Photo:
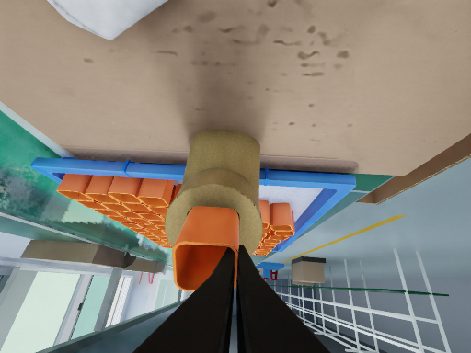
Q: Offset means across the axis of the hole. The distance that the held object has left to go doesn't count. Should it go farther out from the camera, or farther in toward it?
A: Farther out from the camera, 5.2 mm.

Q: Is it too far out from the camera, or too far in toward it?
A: Too far in toward the camera, 5.2 mm.

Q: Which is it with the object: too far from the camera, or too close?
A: Too close to the camera, 5.2 mm.

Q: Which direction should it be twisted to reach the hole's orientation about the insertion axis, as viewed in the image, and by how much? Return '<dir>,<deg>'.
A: counterclockwise,2.2

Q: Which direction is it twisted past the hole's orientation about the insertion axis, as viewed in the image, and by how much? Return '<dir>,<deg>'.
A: clockwise,2.2

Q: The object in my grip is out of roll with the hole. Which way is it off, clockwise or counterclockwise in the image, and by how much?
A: Clockwise, by 2.2°.
